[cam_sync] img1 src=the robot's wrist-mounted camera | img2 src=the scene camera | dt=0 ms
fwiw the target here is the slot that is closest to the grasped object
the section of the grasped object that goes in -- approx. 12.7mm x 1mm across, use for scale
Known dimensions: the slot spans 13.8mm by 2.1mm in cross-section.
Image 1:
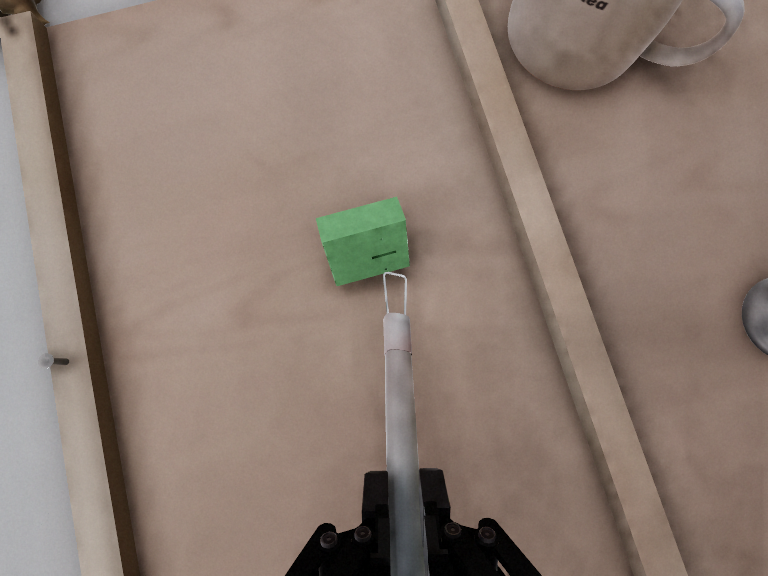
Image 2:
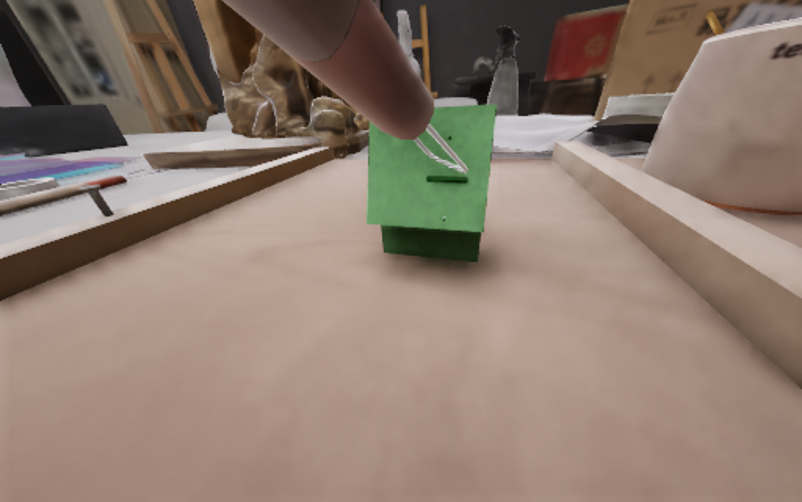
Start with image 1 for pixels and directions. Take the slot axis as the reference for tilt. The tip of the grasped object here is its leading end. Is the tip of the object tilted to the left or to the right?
The tip is tilted to the right.

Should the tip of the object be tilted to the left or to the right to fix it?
The tip should be tilted to the left.

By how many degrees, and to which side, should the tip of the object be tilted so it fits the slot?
12° to the left

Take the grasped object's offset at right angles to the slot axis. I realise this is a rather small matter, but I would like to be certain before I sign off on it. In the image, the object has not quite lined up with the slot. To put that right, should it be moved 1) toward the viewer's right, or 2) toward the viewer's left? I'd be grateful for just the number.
2

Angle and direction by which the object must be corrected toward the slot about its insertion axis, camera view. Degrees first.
24° counterclockwise

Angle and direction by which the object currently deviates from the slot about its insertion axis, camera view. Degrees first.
24° clockwise

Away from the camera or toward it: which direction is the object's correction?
Away from the camera.

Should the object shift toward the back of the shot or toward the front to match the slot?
Toward the back

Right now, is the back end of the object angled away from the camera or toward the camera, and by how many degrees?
Toward the camera, 9 degrees
